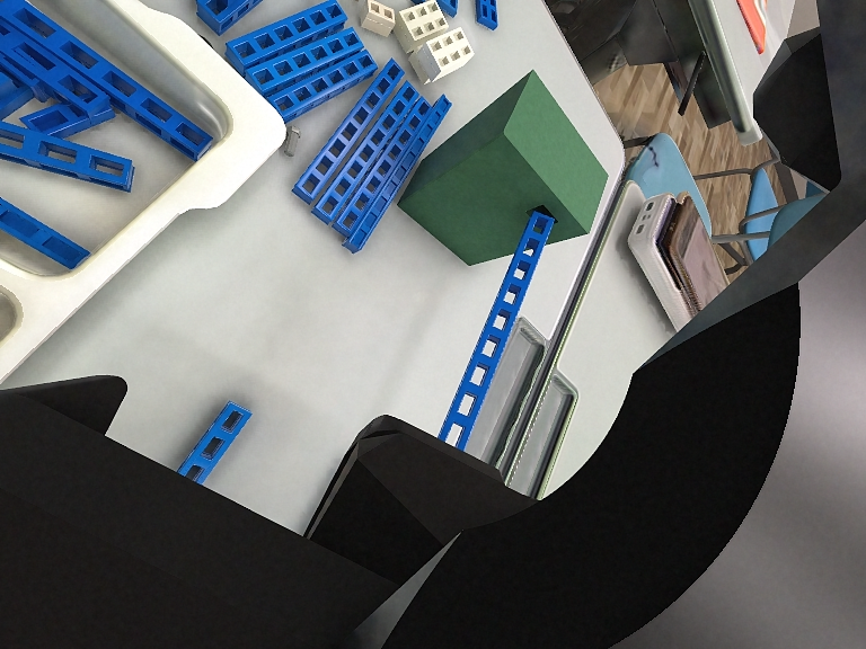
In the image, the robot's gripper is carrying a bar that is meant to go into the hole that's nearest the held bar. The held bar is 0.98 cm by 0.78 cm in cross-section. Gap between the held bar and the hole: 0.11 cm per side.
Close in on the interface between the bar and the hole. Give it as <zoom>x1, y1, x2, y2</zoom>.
<zoom>510, 180, 630, 300</zoom>
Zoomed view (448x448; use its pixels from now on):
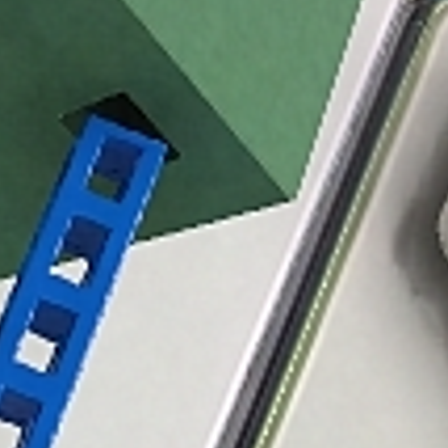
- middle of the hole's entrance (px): [119, 137]
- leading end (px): [117, 147]
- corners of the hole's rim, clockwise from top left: [56, 117], [124, 90], [182, 157], [114, 179]
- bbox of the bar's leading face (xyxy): [68, 111, 169, 182]
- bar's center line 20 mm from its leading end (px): [62, 285]
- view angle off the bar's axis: 51°
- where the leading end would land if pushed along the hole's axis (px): [127, 123]
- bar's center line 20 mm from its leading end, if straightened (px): [64, 286]
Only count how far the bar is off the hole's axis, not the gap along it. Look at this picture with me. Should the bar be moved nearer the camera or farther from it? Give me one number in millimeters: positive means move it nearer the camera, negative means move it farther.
-2.7 mm
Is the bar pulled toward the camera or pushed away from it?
pulled
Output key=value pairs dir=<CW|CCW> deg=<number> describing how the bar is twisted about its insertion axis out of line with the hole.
dir=CCW deg=33
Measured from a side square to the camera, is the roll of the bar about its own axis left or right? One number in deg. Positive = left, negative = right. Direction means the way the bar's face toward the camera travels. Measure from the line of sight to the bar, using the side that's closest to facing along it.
-6
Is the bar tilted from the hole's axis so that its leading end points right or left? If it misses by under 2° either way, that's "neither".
neither
